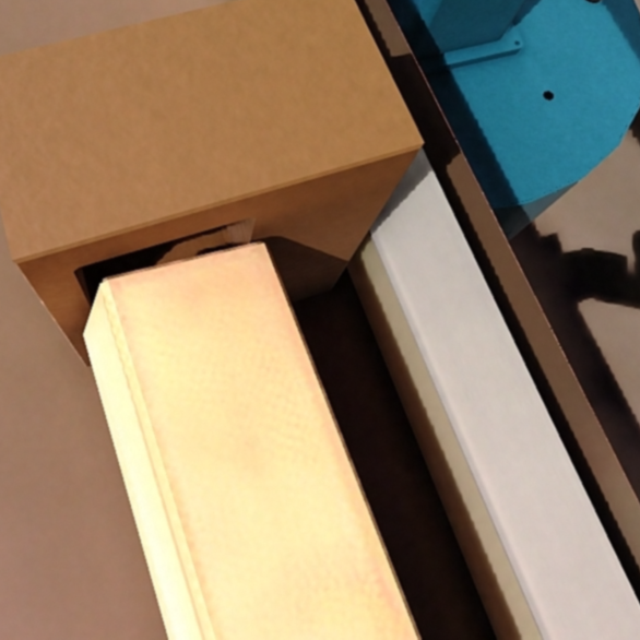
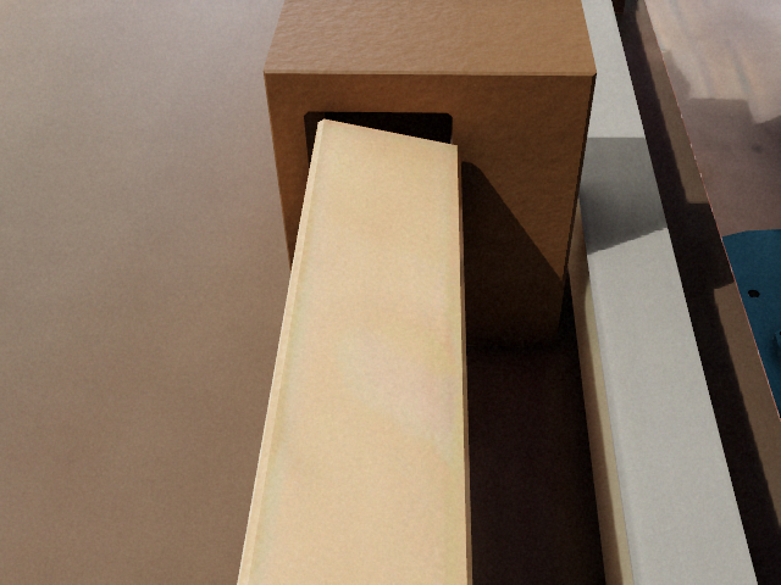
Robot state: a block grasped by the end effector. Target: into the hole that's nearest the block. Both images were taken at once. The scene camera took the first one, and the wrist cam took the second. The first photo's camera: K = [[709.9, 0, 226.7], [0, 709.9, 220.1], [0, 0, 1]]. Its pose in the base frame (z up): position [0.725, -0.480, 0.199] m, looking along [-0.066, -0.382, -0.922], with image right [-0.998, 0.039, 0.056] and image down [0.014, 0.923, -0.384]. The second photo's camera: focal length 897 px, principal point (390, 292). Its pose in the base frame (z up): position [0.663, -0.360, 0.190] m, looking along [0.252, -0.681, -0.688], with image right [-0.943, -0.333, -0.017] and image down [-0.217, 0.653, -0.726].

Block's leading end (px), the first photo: (169, 288)
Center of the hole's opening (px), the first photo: (168, 272)
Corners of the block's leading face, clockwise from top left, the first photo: (99, 277), (268, 237), (221, 296), (81, 332)
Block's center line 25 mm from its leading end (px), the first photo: (208, 406)
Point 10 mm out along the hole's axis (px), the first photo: (183, 318)
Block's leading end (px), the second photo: (376, 187)
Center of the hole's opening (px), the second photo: (380, 174)
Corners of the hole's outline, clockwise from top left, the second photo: (303, 111), (453, 112), (449, 231), (315, 228)
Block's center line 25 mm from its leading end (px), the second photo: (371, 256)
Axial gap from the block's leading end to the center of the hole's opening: 3 mm
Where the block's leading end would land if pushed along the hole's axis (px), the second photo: (377, 181)
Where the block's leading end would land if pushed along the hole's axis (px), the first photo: (165, 276)
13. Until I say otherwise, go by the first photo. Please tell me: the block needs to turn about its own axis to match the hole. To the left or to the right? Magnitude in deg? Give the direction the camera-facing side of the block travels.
13 degrees left
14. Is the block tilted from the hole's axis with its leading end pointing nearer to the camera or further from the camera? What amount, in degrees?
1 degree nearer
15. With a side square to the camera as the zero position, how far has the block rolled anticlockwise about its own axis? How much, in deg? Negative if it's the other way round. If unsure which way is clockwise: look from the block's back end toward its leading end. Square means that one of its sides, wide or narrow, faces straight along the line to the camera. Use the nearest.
-17
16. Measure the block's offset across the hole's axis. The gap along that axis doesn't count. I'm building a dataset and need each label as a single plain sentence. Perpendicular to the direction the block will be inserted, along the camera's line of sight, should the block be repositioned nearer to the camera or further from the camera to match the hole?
It should be repositioned nearer to the camera.
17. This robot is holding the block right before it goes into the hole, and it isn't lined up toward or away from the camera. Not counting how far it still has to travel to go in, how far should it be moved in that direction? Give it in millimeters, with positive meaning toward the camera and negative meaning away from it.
+2 mm
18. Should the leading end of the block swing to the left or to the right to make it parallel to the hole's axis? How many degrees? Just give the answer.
1 degree right
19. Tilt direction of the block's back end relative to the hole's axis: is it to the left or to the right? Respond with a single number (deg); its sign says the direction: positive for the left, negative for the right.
-1
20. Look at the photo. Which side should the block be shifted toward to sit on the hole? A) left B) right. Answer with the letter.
B
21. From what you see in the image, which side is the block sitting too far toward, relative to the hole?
The left
